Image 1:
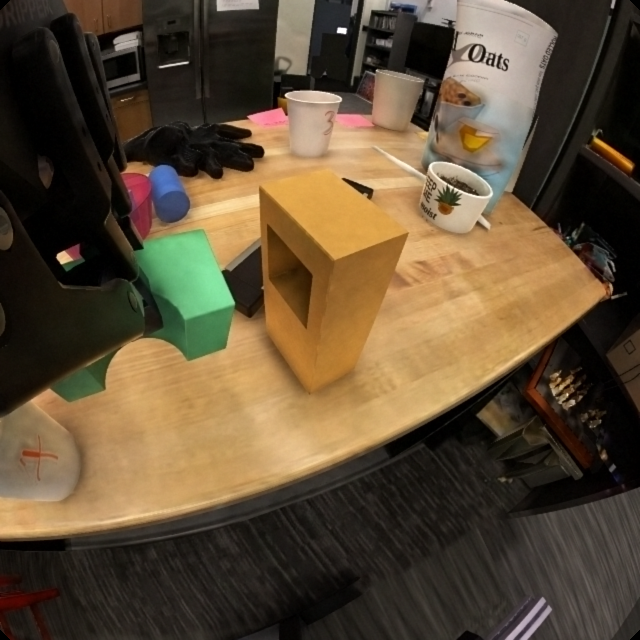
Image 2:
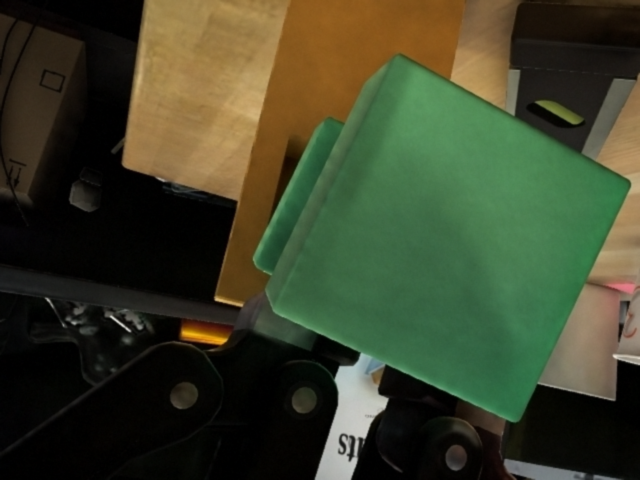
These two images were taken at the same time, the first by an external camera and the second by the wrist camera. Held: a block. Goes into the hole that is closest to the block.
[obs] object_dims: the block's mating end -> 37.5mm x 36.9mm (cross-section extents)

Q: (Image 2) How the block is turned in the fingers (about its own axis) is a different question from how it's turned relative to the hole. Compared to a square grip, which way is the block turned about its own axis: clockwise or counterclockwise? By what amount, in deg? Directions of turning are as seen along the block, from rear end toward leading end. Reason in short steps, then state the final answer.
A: Across its leading end, its midline runs from (318, 291) to (382, 160)
Square in the fingers, that would run from (320, 292) to (380, 159)
So it's rolled about 2° clockwise
=> 2° clockwise
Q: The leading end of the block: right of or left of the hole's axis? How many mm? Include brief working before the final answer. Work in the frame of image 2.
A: Leading end at (350, 225), hole at (337, 207)
Gap along the axis ≈ 35.2 mm
Pushed straight in, it lands at (326, 242)
Its miss has a component of 10.8 px left
Scale that way ≈ 3.17 px/mm
Offset = 10.8 / 3.17 = 3.4 mm
=> 3.4 mm left
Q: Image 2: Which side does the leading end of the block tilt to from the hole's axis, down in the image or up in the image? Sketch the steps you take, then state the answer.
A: Leading end at (350, 225)
50 mm back along its center line: (409, 235)
If it were straight, that would be at (412, 183)
The difference has a component of 51.5 px down in the image
At about 5.77 px/mm, that's 51.5 / 5.77 = 8.9 mm
Its rear end leans asin(8.9 / 50) = 10° that way, so its leading end points up in the image
=> up
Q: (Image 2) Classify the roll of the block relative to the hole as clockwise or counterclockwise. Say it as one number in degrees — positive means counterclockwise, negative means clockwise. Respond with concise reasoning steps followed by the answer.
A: Across its leading end, its midline runs from (318, 291) to (382, 160)
Matched to the hole, that would run from (332, 296) to (368, 154)
So it's rolled about 12° clockwise
=> -12
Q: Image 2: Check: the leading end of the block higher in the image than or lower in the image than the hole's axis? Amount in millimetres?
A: 11.0 mm lower
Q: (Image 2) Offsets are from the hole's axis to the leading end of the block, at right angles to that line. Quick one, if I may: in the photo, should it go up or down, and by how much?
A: Up, 11.0 mm
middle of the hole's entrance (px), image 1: (286, 277)
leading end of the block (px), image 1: (214, 290)
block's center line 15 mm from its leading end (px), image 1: (179, 300)
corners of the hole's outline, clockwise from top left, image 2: (290, 132), (408, 165), (384, 282), (261, 252)
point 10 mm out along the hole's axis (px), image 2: (343, 201)
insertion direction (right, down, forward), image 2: [-0.16, 0.12, 0.98]
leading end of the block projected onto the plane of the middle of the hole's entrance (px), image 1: (288, 260)
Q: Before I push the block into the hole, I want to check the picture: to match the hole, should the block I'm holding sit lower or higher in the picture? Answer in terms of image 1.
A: lower
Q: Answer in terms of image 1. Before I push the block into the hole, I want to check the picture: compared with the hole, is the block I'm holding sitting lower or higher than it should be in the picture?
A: higher
